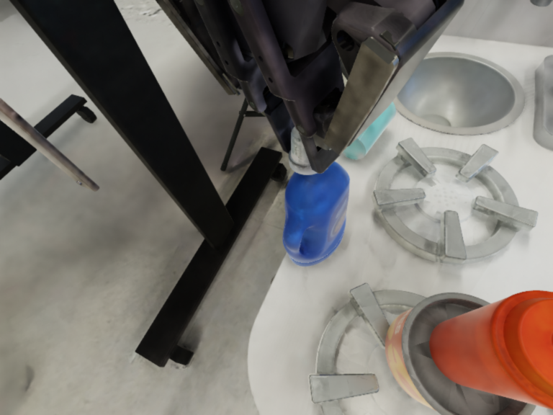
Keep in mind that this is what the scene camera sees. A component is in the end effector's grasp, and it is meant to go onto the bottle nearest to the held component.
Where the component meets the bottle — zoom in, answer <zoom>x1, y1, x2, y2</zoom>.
<zoom>260, 110, 360, 210</zoom>
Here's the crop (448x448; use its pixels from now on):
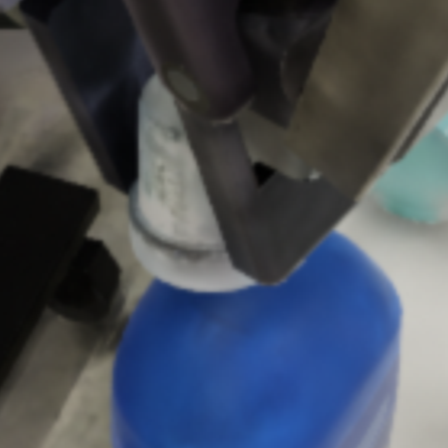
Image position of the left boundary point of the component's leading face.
(131, 236)
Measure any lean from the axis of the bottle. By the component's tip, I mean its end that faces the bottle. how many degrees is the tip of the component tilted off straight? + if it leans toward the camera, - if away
+9°
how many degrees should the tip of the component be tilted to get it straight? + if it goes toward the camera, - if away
-9°
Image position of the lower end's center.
(216, 232)
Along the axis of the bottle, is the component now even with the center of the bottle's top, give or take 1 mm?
no
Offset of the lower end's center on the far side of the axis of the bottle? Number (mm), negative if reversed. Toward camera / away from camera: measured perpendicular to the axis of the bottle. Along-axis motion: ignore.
4
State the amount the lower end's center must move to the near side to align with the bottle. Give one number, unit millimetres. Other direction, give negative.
4
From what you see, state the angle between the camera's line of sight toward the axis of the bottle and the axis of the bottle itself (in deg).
38
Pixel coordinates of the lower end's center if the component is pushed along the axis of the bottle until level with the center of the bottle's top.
(217, 262)
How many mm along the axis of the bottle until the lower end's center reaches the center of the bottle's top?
7 mm
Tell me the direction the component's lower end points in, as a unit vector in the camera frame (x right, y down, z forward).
[0.12, 0.63, 0.77]
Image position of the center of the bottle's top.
(247, 281)
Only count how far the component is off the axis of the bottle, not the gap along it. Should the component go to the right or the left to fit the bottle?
It should go to the right.
